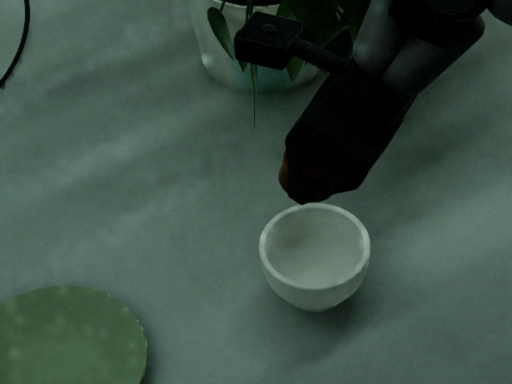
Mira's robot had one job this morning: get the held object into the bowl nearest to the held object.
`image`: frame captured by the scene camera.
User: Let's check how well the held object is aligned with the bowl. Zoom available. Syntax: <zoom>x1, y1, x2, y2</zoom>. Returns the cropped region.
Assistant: <zoom>200, 114, 470, 384</zoom>
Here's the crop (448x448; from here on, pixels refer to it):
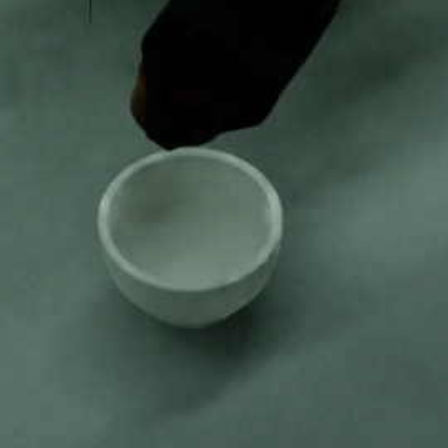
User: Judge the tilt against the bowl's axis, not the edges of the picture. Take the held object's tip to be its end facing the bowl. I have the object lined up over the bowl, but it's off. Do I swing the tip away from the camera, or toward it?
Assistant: Away from the camera.
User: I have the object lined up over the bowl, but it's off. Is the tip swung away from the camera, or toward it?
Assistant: Toward the camera.
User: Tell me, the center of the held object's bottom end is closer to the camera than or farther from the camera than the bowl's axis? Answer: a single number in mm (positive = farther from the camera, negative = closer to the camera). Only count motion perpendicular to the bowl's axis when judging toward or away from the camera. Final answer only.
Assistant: -24.5
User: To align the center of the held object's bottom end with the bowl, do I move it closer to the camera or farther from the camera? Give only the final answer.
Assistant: Farther
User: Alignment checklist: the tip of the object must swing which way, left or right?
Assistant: right
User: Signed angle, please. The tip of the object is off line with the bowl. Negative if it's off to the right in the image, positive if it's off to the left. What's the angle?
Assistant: 13°
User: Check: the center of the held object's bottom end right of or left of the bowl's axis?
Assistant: Left
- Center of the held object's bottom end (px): [177, 112]
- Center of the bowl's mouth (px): [190, 217]
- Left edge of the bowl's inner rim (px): [107, 218]
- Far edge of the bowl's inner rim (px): [188, 153]
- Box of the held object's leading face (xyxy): [129, 77, 225, 148]
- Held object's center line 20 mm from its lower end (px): [185, 84]
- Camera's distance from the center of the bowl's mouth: 151.5 cm
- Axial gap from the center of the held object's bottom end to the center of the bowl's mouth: 111.9 mm
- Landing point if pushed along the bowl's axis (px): [180, 254]
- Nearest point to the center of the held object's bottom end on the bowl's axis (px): [187, 74]
